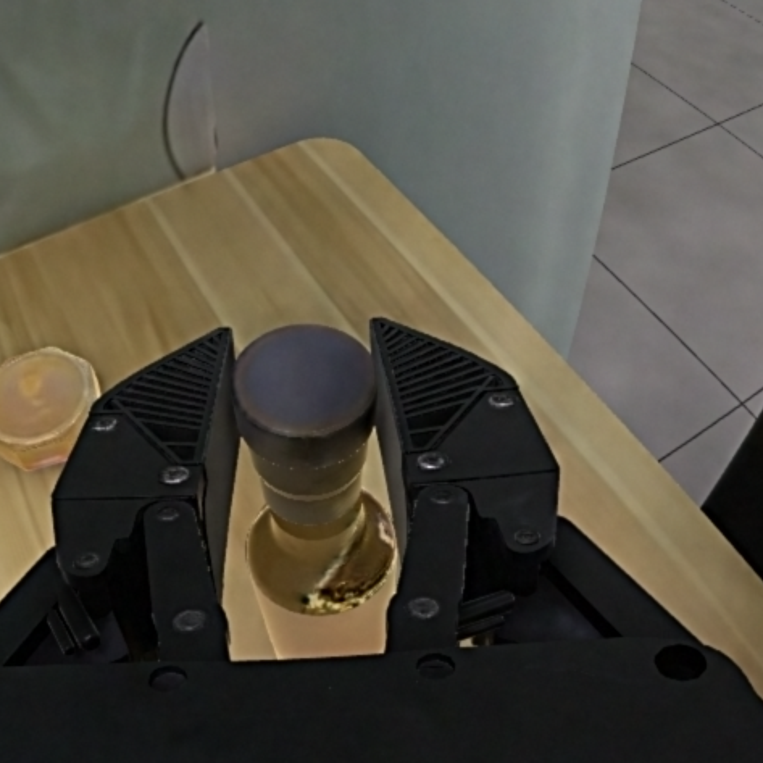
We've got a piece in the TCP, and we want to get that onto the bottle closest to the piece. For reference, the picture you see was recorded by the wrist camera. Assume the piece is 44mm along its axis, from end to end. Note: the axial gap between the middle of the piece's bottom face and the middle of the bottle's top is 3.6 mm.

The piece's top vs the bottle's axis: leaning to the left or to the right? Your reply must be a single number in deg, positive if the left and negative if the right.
-0.9
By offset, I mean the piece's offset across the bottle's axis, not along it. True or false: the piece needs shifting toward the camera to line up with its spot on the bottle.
True
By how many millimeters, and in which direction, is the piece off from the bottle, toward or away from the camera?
3.0 mm away from the camera
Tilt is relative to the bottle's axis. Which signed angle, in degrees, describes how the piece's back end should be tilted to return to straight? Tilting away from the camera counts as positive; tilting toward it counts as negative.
-1.6°
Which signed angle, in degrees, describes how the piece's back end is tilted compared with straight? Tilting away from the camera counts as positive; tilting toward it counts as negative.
+1.6°
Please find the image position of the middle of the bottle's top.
(315, 498)
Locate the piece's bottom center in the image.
(311, 482)
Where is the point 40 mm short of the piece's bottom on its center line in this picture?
(302, 389)
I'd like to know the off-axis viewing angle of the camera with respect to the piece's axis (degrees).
31.7°
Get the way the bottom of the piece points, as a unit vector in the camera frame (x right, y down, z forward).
[0.07, 0.71, 0.70]
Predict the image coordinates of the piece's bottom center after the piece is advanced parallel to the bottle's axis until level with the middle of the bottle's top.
(312, 489)
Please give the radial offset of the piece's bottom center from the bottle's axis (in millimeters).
3.0 mm
